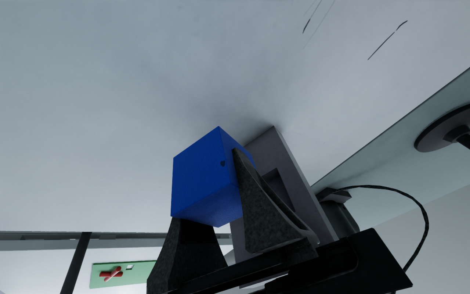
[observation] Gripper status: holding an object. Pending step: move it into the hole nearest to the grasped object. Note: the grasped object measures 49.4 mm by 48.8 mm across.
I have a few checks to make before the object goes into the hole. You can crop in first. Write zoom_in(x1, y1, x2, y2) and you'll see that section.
zoom_in(160, 114, 340, 294)
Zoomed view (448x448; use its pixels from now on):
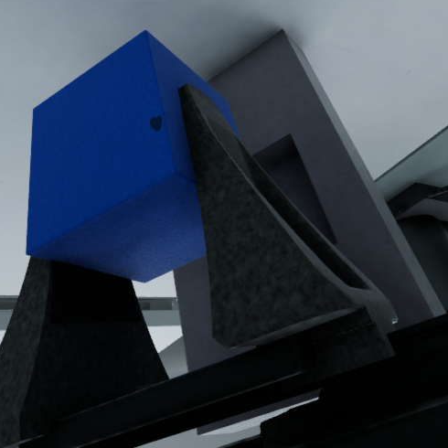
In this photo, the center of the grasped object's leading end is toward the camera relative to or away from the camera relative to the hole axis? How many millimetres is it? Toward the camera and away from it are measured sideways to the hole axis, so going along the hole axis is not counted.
away, 0.6 mm
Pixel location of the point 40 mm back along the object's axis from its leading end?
(112, 146)
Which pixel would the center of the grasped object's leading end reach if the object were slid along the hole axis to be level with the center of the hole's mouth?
(254, 219)
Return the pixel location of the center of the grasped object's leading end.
(189, 187)
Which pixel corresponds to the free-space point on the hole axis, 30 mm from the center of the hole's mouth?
(218, 187)
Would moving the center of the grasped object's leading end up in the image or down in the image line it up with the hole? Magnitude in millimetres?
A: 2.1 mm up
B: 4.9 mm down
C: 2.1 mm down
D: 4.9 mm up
D
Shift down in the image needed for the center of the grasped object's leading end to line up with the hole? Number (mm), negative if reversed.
-4.9
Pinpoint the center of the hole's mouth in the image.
(260, 209)
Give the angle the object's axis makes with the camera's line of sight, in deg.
39.1 deg
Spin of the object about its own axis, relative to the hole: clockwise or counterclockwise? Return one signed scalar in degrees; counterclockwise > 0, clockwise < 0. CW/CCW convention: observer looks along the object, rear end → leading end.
-0.1
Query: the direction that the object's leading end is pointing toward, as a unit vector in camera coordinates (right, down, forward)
[0.56, 0.47, 0.68]
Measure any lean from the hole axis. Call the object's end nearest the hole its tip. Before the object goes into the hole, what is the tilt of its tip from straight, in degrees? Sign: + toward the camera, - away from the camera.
-4.5°
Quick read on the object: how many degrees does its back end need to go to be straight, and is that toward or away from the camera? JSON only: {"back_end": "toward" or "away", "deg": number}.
{"back_end": "away", "deg": 4.5}
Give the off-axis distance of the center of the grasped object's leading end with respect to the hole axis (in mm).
4.9 mm
